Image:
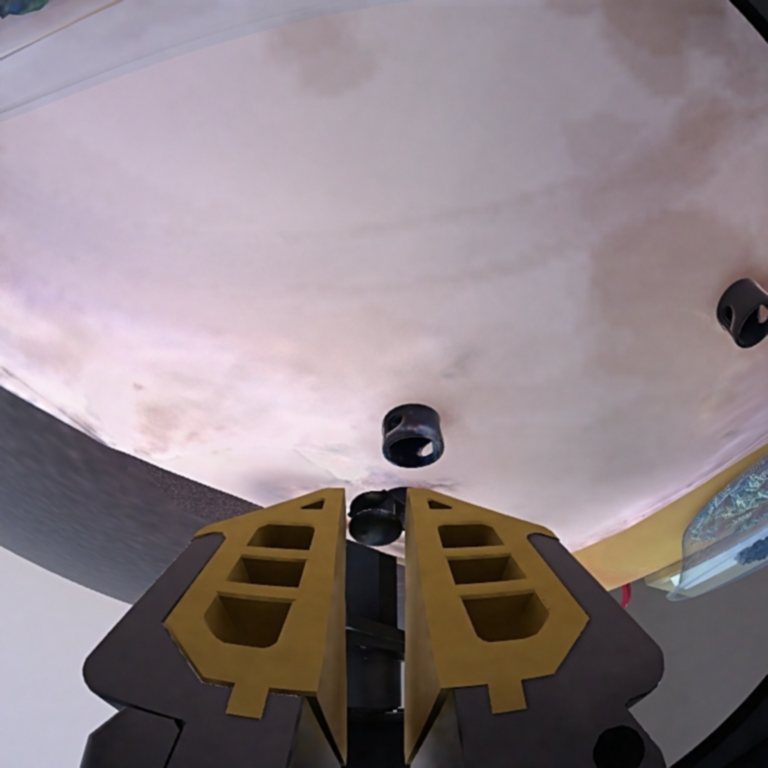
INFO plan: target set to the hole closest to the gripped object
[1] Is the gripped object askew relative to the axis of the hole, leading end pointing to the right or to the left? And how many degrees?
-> 1 degree left

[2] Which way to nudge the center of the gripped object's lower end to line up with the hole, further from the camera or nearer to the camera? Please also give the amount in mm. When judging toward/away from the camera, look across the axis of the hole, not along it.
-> 6 mm nearer

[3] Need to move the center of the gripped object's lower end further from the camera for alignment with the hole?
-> no

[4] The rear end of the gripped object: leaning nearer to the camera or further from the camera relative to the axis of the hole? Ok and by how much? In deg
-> 16 degrees nearer

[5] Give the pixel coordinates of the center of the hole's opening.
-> (413, 452)

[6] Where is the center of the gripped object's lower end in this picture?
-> (375, 508)

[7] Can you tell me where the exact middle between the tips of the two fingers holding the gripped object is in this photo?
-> (375, 500)

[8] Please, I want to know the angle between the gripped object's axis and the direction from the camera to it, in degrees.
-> 47

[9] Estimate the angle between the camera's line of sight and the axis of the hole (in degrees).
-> 55

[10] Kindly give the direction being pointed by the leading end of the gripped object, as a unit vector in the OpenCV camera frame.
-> [-0.01, -0.49, 0.87]

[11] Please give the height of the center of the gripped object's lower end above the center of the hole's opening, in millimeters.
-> 13

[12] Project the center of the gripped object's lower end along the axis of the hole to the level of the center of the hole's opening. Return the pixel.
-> (376, 466)

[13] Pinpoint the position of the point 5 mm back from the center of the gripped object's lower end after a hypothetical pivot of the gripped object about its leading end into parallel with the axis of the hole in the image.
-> (375, 526)
